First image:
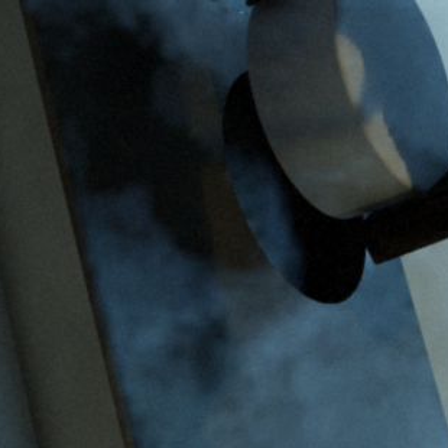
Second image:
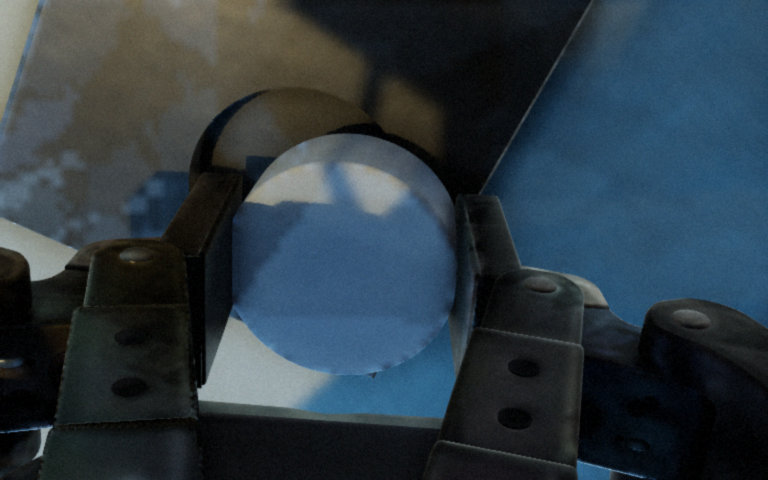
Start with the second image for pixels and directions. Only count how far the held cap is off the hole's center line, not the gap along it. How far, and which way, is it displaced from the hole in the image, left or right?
12 mm right

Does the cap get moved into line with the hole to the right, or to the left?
left

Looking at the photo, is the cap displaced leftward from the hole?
No

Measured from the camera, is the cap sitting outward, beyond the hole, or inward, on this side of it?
Outward

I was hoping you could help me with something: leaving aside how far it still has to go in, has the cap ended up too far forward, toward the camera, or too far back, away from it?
back

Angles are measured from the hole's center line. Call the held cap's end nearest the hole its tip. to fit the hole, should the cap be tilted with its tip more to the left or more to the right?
left

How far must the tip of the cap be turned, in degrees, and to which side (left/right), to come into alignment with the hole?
4 degrees, left
